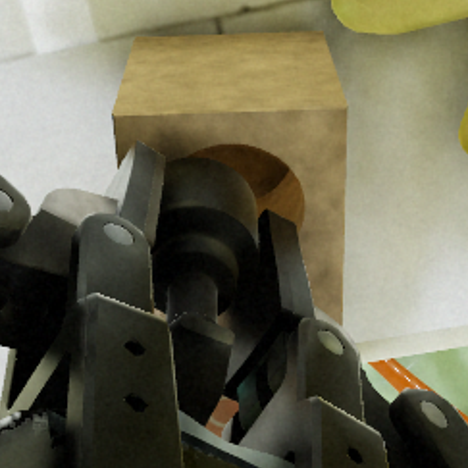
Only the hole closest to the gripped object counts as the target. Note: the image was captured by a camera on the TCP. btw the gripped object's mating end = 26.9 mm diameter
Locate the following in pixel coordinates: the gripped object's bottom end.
(194, 211)

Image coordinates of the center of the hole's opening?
(231, 209)

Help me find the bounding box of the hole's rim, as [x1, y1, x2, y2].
[158, 144, 305, 269]

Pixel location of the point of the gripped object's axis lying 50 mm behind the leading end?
(185, 359)

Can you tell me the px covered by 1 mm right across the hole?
4.5

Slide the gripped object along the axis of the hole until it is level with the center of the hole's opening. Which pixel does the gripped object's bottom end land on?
(195, 206)

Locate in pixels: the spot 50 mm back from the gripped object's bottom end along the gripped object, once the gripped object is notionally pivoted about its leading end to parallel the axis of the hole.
(184, 371)

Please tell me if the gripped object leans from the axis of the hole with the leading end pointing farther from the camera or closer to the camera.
farther

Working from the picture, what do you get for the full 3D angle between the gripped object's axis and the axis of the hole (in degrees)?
3 degrees
